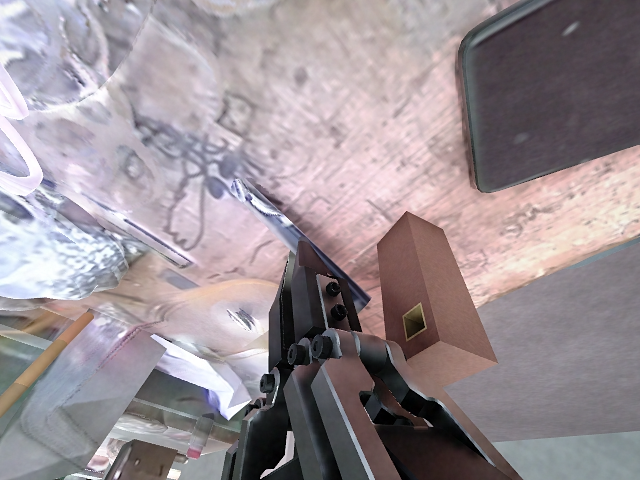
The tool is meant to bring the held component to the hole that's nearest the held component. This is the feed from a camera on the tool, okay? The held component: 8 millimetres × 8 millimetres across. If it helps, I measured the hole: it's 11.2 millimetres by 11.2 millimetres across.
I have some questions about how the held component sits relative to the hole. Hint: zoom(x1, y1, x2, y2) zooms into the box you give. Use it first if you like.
zoom(310, 280, 440, 410)
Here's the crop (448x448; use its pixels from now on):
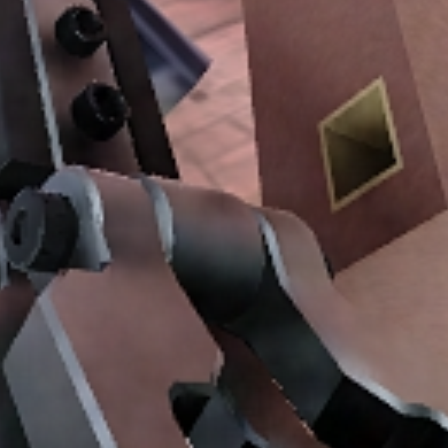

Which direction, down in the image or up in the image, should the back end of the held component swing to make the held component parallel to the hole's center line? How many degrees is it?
Down, 23 degrees

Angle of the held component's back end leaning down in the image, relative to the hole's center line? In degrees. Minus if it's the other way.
-23

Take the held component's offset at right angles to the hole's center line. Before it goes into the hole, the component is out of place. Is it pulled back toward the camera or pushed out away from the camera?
Pushed out

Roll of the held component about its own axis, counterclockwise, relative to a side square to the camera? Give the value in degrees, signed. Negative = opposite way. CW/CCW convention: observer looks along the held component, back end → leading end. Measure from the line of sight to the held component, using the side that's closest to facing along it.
-34

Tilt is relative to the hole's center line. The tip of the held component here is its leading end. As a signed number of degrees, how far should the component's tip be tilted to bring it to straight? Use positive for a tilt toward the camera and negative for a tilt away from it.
-22°

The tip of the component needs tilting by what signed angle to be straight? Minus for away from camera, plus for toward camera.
-22°
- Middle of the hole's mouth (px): [357, 143]
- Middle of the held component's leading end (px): [188, 90]
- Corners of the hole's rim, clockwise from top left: [323, 126], [378, 85], [396, 163], [335, 203]
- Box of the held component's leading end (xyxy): [161, 61, 214, 120]
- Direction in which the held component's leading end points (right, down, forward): [0.72, 0.67, -0.21]
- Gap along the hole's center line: 16.2 mm
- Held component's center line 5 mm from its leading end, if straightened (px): [157, 78]
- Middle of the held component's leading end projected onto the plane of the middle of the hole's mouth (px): [284, 128]
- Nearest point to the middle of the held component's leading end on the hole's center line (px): [250, 101]
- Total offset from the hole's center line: 16.8 mm
